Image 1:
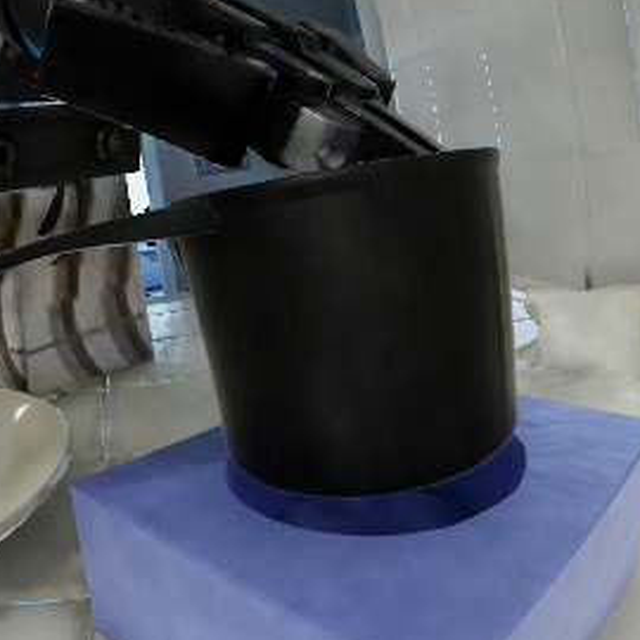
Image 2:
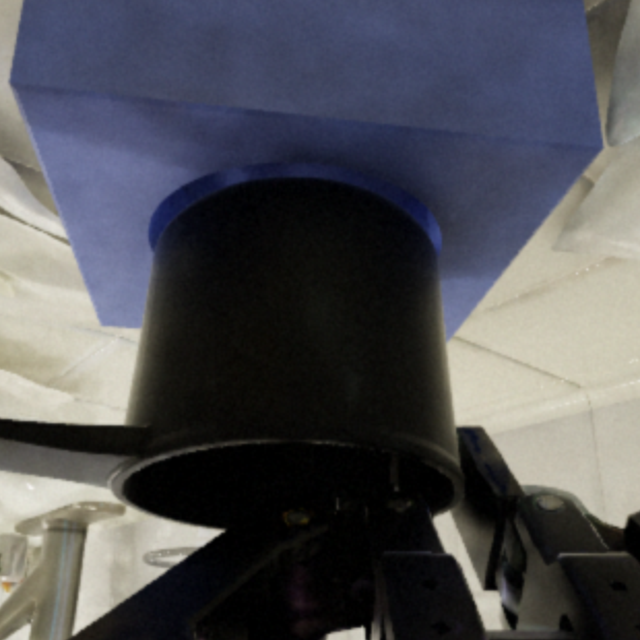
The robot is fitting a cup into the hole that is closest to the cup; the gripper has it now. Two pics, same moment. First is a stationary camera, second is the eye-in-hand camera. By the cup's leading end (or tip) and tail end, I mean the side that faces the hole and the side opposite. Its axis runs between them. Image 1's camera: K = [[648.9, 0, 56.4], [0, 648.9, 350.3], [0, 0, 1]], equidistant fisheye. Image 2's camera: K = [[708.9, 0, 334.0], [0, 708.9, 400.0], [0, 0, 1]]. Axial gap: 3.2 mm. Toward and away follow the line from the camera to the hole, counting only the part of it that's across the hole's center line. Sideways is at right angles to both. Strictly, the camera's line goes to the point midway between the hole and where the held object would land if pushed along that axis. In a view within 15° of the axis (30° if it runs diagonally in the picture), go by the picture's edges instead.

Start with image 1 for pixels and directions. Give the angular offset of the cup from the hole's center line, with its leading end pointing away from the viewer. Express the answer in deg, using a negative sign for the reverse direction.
-3

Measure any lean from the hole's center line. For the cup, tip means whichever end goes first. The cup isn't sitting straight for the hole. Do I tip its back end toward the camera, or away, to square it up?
Toward
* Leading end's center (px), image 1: [374, 442]
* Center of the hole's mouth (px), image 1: [377, 455]
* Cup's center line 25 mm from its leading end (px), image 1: [362, 338]
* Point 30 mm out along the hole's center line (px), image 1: [373, 331]
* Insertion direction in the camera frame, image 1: [0.17, 0.96, 0.21]
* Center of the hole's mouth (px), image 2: [296, 253]
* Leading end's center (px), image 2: [296, 262]
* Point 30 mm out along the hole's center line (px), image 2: [294, 362]
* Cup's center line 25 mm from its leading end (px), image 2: [296, 349]
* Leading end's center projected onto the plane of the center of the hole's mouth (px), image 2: [297, 251]
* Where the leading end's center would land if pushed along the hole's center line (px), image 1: [374, 454]

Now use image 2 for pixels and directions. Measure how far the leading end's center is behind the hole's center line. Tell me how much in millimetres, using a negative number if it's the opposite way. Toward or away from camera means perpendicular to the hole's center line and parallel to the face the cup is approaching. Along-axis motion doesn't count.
-1
